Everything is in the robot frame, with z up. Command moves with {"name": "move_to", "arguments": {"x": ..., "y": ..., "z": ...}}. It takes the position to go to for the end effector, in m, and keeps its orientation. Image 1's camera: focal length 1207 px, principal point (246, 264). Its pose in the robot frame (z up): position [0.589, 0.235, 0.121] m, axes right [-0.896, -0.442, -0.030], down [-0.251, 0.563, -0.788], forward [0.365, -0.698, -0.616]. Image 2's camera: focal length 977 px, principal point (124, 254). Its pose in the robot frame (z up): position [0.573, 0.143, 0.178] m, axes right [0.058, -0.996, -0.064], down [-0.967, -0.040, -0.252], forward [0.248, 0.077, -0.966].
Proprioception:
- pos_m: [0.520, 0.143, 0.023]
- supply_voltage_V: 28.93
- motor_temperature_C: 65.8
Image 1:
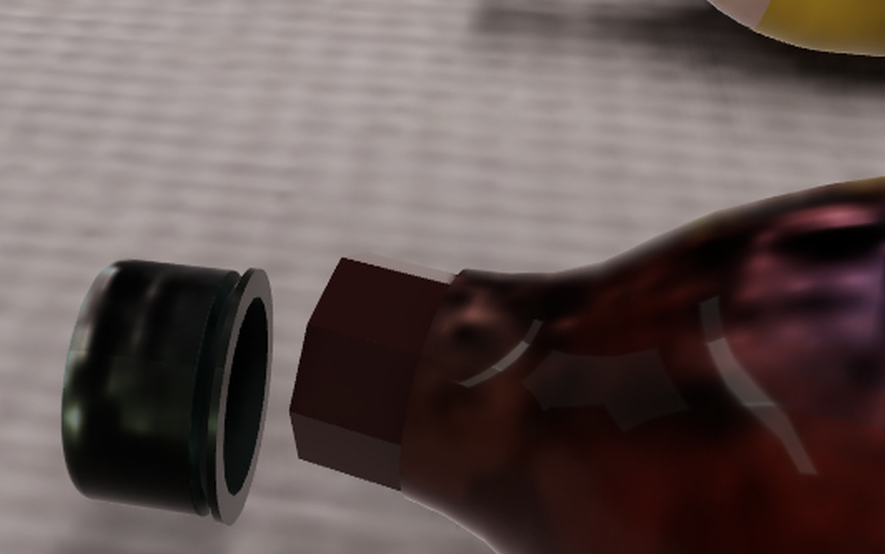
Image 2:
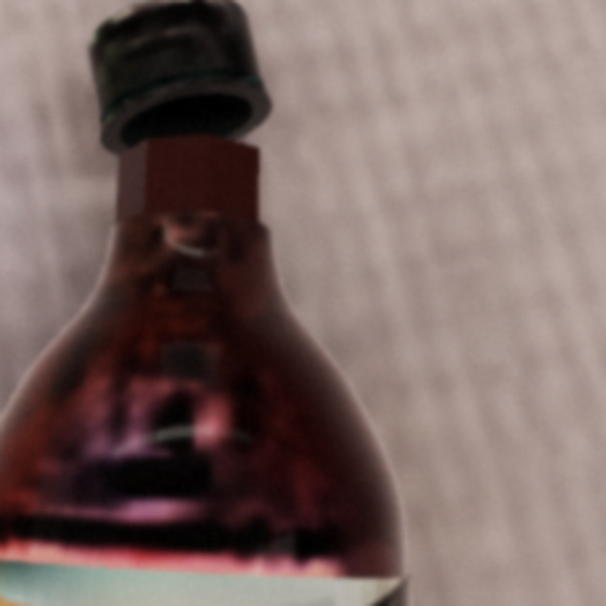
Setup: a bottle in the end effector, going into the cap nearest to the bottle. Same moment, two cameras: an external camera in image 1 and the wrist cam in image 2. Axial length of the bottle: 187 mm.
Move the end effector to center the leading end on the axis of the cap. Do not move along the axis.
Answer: {"name": "move_to", "arguments": {"x": 0.520, "y": 0.142, "z": 0.014}}
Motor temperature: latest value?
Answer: 65.8 C
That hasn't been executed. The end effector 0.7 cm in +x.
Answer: {"name": "move_to", "arguments": {"x": 0.527, "y": 0.143, "z": 0.023}}
